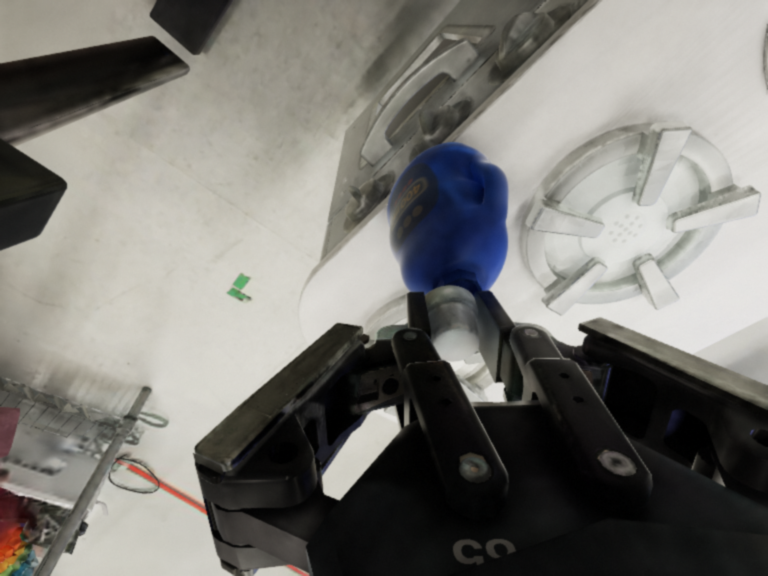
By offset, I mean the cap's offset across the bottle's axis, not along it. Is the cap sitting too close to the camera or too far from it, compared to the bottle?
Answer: Too far

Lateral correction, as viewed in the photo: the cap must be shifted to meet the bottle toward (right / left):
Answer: Right
